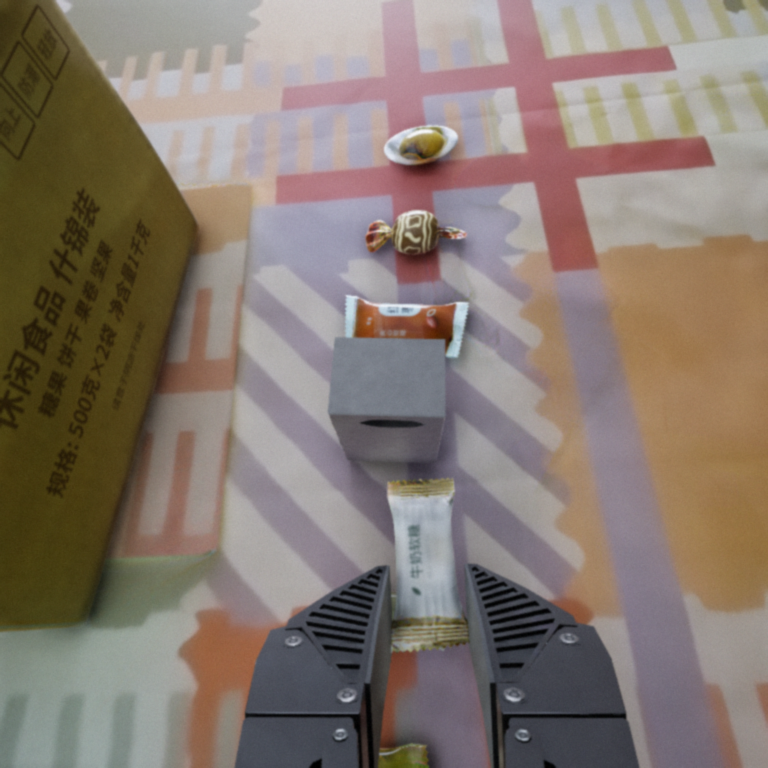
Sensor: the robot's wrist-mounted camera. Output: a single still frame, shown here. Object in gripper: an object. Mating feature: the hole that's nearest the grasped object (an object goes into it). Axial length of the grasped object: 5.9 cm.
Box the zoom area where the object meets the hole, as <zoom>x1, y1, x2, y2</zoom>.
<zoom>200, 330, 610, 740</zoom>
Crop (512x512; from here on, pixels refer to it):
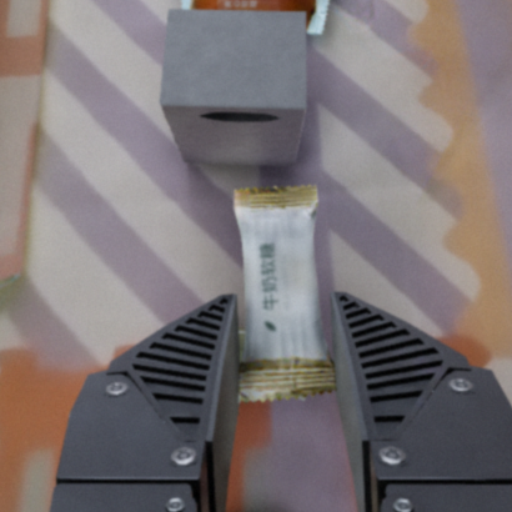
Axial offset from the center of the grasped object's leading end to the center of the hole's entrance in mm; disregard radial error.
19.3 mm
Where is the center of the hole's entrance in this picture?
(240, 117)
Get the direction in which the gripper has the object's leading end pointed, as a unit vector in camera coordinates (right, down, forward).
[-0.03, -0.88, 0.47]
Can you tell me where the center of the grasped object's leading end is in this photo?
(275, 186)
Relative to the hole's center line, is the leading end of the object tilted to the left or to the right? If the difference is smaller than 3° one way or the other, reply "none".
Left
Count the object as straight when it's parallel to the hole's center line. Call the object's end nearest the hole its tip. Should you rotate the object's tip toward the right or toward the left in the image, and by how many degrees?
Toward the right, 5°
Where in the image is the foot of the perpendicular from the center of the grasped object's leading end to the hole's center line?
(238, 179)
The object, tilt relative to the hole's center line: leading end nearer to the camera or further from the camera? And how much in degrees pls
4° further
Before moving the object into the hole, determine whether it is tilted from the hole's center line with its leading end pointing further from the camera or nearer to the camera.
Further
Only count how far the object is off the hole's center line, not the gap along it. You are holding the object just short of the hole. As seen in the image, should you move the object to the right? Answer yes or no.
No
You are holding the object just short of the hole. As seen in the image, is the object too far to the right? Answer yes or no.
Yes
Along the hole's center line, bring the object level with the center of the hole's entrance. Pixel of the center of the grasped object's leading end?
(276, 126)
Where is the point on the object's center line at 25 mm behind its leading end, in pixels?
(280, 270)
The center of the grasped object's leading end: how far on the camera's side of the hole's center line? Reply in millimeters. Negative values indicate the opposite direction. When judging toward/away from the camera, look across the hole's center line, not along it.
-7.4
